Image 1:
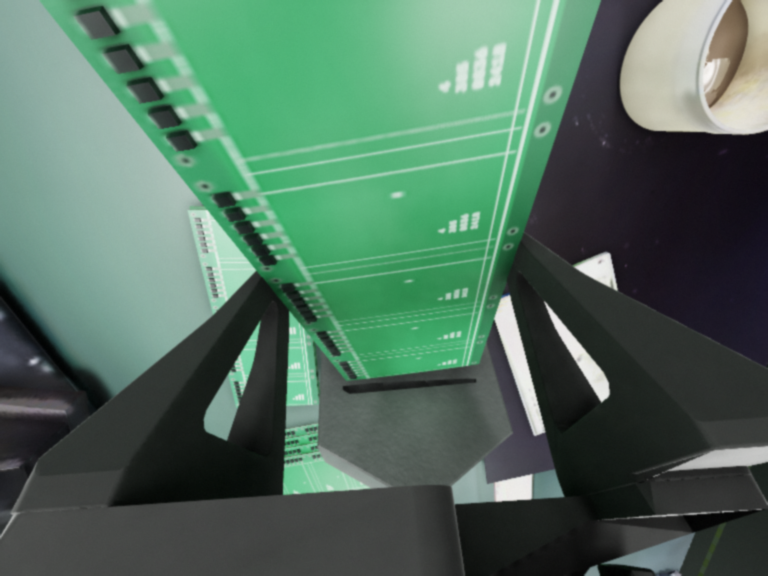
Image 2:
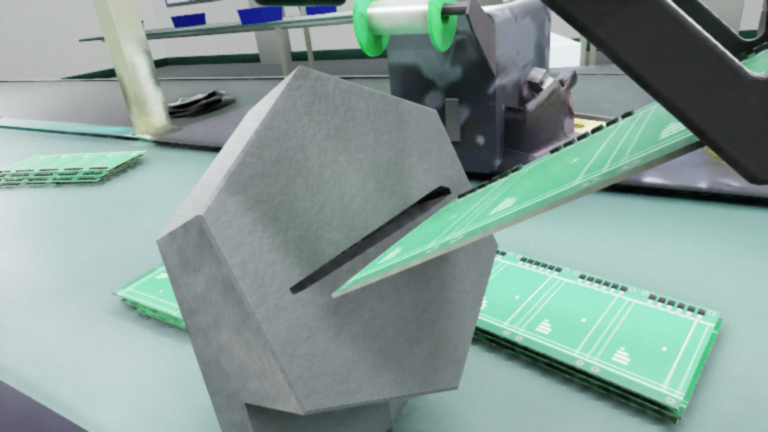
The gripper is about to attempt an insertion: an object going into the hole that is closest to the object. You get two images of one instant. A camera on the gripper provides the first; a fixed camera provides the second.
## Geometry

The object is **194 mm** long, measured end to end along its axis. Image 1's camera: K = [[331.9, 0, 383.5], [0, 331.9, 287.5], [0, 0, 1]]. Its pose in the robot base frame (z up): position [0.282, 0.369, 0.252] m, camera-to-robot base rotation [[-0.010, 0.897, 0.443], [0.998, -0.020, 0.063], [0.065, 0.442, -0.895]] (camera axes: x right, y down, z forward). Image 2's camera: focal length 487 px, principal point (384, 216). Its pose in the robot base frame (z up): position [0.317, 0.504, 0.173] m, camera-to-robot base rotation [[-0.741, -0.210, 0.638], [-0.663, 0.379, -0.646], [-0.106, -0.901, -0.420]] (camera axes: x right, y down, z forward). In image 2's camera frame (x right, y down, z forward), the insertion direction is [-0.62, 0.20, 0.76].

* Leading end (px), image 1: (411, 371)
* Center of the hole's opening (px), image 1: (410, 384)
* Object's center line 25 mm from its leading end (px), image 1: (408, 357)
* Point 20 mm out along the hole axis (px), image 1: (414, 370)
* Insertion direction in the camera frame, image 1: [-0.04, 0.61, 0.79]
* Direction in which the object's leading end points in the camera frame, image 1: [0.13, 0.52, 0.84]
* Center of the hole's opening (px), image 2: (383, 233)
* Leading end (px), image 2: (405, 238)
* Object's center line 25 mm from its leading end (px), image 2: (463, 211)
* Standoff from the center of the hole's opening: 10 mm
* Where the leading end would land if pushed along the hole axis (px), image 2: (387, 243)
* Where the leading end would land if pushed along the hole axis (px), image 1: (410, 378)

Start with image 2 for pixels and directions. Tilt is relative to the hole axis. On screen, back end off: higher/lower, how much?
Higher, 8°

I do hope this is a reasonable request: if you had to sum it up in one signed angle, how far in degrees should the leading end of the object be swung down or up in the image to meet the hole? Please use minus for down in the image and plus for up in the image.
+8°

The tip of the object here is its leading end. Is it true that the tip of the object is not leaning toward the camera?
No

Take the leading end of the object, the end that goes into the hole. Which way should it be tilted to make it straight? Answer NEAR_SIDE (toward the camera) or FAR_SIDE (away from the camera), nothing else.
FAR_SIDE

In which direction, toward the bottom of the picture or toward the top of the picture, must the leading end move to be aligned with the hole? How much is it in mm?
4 mm up

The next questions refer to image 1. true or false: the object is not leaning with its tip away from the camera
false
